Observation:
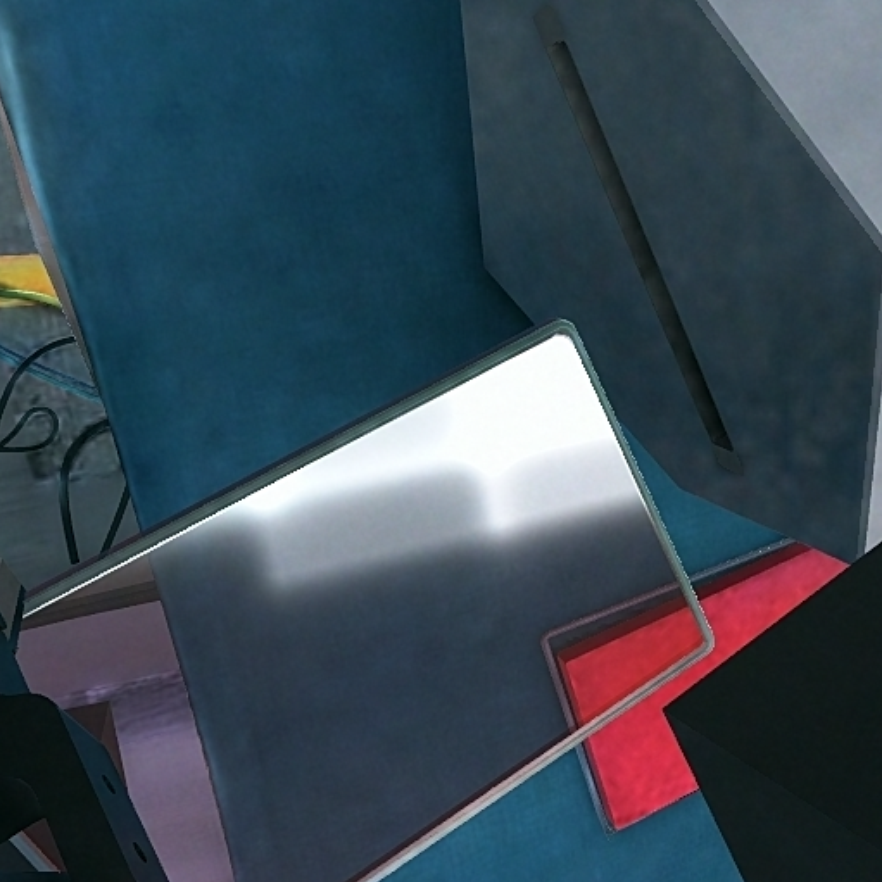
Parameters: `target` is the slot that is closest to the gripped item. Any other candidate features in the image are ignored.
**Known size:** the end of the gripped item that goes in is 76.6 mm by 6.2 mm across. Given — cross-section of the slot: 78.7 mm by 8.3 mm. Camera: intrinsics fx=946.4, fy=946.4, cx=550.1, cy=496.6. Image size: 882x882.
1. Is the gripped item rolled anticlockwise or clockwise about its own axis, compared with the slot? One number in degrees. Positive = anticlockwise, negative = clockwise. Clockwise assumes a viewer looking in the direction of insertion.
0
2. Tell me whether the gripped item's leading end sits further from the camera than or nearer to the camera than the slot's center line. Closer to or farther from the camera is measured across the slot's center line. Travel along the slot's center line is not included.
further
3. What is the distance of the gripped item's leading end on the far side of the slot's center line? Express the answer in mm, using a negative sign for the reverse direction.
13.9
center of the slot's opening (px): [646, 262]
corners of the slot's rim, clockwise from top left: [546, 48], [563, 37], [734, 453], [713, 445]
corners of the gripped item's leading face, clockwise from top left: [560, 314], [573, 315], [721, 643], [706, 632]
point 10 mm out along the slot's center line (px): [600, 288]
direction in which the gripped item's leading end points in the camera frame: [0.84, -0.50, 0.19]
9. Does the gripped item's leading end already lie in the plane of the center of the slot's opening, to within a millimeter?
no
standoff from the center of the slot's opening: 17.0 mm
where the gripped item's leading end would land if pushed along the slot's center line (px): [716, 444]
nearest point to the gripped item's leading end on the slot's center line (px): [566, 306]
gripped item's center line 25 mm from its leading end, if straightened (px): [536, 554]
